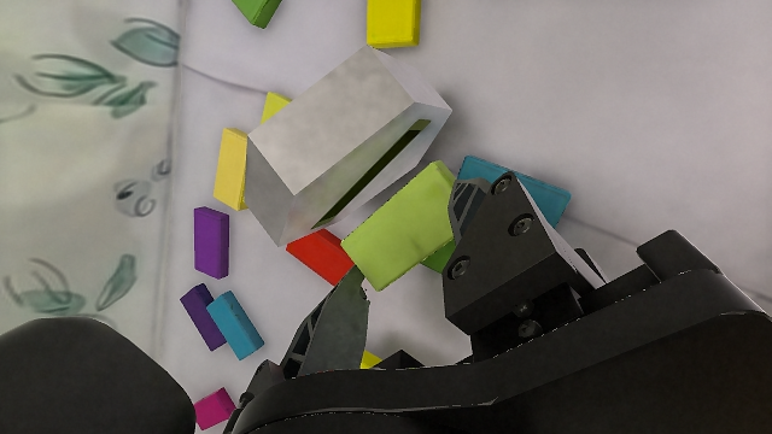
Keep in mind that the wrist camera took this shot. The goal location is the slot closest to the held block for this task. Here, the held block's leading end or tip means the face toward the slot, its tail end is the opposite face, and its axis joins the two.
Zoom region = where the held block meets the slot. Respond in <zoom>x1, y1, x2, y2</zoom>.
<zoom>230, 60, 440, 270</zoom>
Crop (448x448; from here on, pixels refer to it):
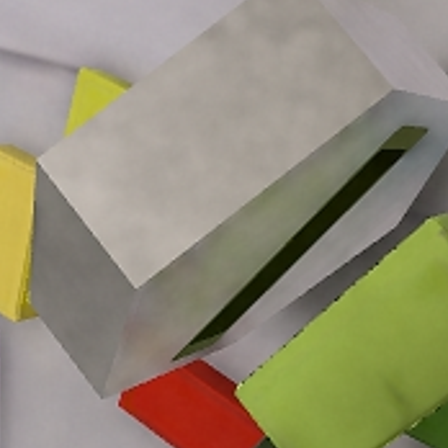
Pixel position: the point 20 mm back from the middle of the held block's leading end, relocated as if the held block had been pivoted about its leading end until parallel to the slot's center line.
(392, 378)
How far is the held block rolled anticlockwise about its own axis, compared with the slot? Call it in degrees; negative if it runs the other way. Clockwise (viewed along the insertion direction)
-1.3
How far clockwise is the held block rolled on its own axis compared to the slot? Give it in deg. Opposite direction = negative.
1.3
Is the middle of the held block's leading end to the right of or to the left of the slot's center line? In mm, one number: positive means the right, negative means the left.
-0.1
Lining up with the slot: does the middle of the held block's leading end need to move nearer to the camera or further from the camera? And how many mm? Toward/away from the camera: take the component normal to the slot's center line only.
Hard to tell from this view: probably between 3.0 mm nearer and 8.0 mm further. I'd look again from closer, or from another side.
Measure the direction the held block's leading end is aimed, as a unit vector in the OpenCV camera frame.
[-0.62, -0.78, 0.08]
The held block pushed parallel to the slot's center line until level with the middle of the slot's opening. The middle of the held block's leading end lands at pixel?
(289, 250)
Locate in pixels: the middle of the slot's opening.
(292, 252)
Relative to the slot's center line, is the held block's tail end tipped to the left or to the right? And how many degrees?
0.5° left
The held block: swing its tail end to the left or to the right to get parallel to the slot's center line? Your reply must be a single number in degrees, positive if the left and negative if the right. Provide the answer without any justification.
-0.5
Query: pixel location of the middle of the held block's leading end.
(333, 305)
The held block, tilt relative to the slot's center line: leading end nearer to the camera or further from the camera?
Nearer
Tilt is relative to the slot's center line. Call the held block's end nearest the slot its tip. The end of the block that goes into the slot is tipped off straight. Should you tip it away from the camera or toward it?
away
